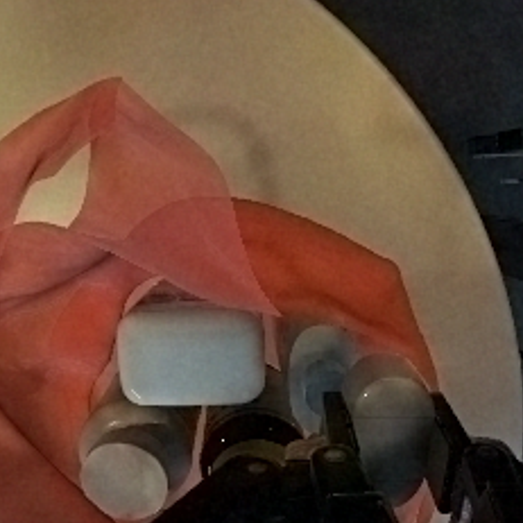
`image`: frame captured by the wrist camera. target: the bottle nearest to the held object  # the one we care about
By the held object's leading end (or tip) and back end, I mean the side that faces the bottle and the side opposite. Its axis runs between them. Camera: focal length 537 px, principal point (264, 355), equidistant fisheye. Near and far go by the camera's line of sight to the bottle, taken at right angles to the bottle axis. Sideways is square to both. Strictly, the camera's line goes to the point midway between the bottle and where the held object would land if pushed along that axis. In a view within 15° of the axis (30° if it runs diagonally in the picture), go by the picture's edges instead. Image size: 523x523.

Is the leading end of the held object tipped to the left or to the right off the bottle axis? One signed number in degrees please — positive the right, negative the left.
5

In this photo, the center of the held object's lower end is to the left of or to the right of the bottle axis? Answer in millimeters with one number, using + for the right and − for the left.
11

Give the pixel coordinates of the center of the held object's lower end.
(378, 418)

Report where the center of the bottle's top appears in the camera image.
(330, 394)

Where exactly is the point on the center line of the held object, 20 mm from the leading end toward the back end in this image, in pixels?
(389, 448)

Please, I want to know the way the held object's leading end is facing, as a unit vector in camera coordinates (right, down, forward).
[0.03, -0.34, 0.94]

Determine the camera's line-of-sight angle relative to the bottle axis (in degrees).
23°

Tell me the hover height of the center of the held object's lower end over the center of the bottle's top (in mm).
24 mm

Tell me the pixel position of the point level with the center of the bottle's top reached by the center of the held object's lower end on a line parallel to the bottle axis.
(362, 391)

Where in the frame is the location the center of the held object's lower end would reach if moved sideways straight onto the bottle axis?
(342, 421)

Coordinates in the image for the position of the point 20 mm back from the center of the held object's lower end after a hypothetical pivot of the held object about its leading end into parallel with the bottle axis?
(394, 445)
